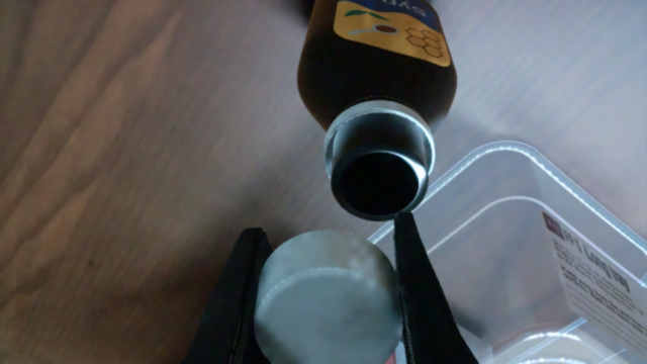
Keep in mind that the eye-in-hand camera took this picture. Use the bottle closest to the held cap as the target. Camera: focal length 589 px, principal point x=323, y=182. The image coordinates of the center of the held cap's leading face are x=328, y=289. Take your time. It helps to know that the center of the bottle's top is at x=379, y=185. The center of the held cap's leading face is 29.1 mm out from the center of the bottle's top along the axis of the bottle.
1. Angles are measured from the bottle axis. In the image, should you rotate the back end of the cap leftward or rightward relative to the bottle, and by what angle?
Leftward, 3°
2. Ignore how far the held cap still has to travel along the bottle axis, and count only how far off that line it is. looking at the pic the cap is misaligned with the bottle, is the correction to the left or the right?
to the right
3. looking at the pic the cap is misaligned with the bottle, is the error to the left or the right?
to the left
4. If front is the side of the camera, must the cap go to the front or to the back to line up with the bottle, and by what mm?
To the front, 8 mm.
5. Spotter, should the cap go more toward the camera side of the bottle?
Yes
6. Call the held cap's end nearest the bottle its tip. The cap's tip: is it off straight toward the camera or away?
Away, by 10°.
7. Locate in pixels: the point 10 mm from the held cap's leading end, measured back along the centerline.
x=328, y=318
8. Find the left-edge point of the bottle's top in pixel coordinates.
x=329, y=183
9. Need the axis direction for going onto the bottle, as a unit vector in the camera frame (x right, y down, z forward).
[0.06, -0.58, 0.81]
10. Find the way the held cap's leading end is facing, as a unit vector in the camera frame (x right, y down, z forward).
[0.01, -0.43, 0.90]
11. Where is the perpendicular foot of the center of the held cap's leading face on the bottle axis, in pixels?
x=381, y=265
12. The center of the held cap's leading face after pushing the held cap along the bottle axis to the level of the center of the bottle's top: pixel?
x=334, y=207
